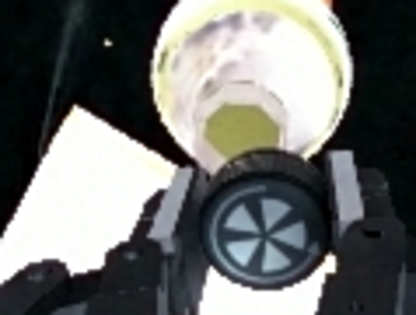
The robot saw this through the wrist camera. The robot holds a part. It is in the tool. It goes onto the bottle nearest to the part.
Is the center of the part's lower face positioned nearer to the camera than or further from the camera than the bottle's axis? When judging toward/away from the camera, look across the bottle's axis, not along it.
further
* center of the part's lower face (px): x=267, y=207
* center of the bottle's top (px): x=240, y=143
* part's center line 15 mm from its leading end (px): x=265, y=233
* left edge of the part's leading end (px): x=205, y=200
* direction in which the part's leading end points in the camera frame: [0.09, -0.27, 0.96]
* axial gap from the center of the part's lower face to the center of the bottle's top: 11.1 mm
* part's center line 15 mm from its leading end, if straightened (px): x=266, y=238
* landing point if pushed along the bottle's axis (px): x=269, y=187
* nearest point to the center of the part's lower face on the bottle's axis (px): x=237, y=161
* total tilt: 4 deg
